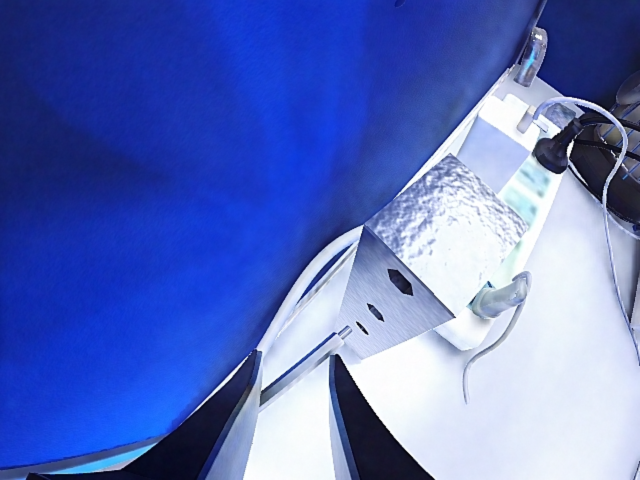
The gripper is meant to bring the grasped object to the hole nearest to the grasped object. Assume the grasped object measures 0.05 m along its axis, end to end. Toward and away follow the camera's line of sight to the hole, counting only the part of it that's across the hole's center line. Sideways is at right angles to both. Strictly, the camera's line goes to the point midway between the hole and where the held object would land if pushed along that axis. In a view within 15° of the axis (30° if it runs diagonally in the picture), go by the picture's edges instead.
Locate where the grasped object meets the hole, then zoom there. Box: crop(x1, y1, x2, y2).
crop(280, 260, 410, 390)
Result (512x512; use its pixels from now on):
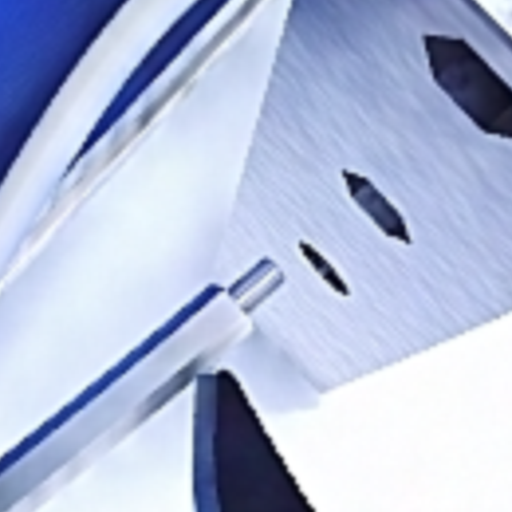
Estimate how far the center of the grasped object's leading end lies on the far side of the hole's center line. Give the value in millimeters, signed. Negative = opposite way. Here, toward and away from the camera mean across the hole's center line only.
-2
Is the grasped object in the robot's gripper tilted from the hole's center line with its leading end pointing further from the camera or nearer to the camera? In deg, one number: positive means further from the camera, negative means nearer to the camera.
1
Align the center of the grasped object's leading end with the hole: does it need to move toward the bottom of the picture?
Yes
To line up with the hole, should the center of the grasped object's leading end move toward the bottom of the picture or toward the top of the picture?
Down
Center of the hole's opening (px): (376, 206)
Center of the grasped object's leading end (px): (275, 268)
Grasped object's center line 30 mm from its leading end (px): (11, 489)
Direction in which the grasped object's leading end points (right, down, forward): [0.76, -0.59, 0.29]
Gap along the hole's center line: 11 mm
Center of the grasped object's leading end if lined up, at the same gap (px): (287, 286)
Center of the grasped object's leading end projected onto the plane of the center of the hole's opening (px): (366, 187)
